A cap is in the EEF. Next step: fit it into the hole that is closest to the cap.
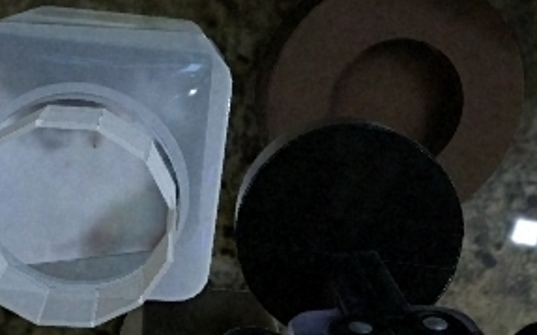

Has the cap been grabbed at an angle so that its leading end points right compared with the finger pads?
Yes
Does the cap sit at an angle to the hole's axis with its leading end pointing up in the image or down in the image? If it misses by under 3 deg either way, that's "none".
Down
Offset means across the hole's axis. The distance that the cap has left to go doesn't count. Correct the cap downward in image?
No
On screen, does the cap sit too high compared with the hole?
No
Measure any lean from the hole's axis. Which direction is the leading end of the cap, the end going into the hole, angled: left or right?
right
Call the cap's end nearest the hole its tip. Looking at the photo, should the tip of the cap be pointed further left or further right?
It should be pointed further left.
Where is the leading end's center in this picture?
(336, 218)
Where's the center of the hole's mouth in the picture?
(394, 109)
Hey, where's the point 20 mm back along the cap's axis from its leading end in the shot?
(347, 237)
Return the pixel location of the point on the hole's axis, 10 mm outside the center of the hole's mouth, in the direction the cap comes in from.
(403, 114)
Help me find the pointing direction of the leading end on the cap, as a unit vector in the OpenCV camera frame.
[0.08, -0.23, 0.97]
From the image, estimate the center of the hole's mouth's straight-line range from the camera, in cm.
29.3 cm
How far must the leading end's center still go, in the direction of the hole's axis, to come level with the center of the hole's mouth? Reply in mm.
99.0 mm
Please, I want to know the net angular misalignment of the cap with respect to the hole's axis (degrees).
9 deg
